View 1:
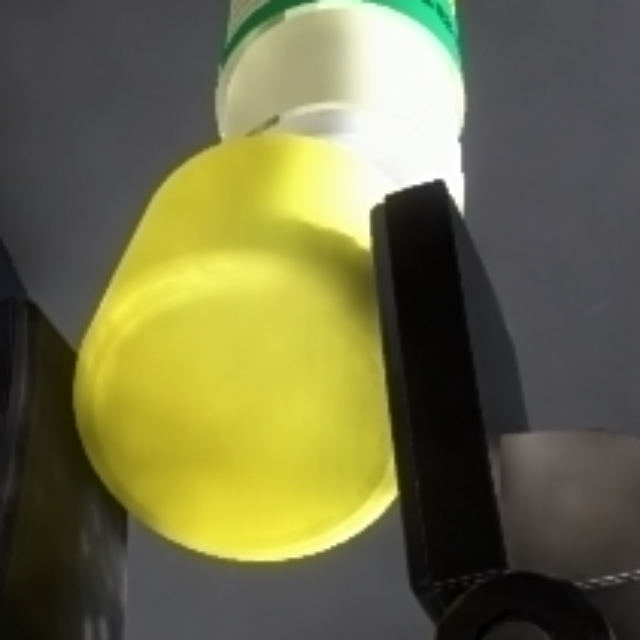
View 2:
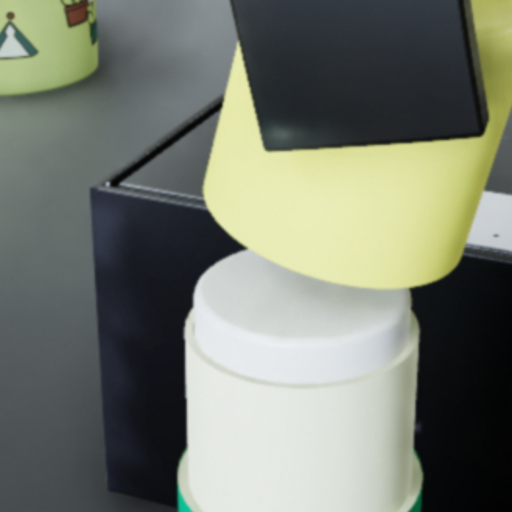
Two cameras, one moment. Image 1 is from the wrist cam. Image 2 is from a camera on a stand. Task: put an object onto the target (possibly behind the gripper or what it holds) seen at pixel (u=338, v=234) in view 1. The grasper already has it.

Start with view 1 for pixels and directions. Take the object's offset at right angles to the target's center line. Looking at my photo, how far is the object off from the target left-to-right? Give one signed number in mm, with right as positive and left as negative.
-6 mm
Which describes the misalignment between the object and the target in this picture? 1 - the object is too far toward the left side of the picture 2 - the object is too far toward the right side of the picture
1
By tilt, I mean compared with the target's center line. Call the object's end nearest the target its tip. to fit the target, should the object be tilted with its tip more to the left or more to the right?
left
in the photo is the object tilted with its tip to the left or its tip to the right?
right
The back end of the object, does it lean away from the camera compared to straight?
No
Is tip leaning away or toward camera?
away
